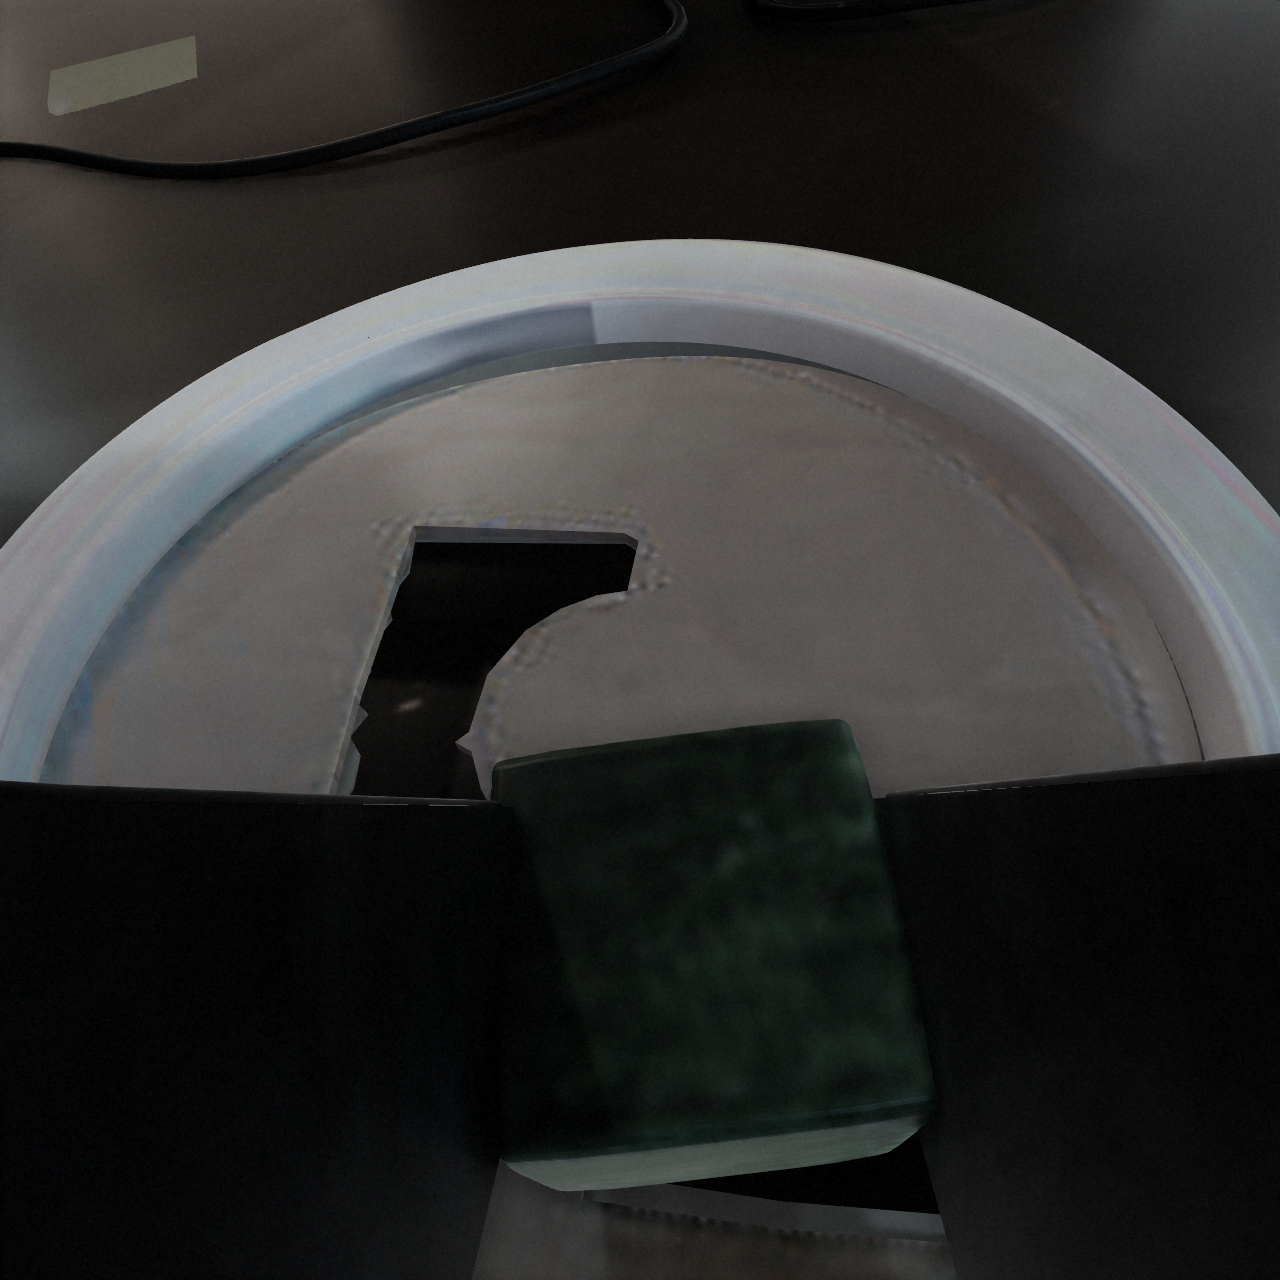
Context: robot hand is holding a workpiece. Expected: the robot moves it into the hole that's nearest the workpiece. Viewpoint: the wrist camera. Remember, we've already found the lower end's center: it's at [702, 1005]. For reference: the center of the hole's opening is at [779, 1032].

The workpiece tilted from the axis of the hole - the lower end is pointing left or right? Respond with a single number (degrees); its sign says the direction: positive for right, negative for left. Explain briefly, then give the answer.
Lower end at [702, 1005]
20 mm back along its center line: [695, 947]
If it were straight, that would be at [696, 939]
The difference has a component of 1.3 px left
At about 12.55 px/mm, that's 1.3 / 12.55 = 0.1 mm
Its upper end leans asin(0.1 / 20) = 0° that way
So: 0

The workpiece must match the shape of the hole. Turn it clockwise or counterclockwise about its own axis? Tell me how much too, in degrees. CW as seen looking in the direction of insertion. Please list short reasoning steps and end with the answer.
Across its lower end, its midline runs from [549, 1023] to [855, 986]
Matched to the hole, that would run from [551, 994] to [859, 1017]
So it's rolled about 11° counterclockwise
So: clockwise, 11°

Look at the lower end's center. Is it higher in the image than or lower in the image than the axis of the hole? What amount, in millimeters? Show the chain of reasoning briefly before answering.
Lower end at [702, 1005], hole at [779, 1032]
Gap along the axis ≈ 7.2 mm
Pushed straight in, it lands at [704, 1023]
Its miss has a component of 9.8 px up in the image
Scale that way ≈ 10.26 px/mm
Offset = 9.8 / 10.26 = 1.0 mm
So: higher, 1.0 mm

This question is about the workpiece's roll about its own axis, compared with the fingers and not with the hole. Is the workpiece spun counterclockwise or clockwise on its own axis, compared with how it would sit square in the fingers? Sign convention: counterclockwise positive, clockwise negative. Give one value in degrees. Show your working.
Across its lower end, its midline runs from [549, 1023] to [855, 986]
Square in the fingers, that would run from [550, 1006] to [858, 1004]
So it's rolled about 6° counterclockwise
So: 6

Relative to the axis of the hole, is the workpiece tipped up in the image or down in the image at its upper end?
down

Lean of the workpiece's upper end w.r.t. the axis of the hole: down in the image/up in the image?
down

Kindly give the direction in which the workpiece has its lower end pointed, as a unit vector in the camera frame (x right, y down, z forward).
[0.08, 0.54, 0.83]
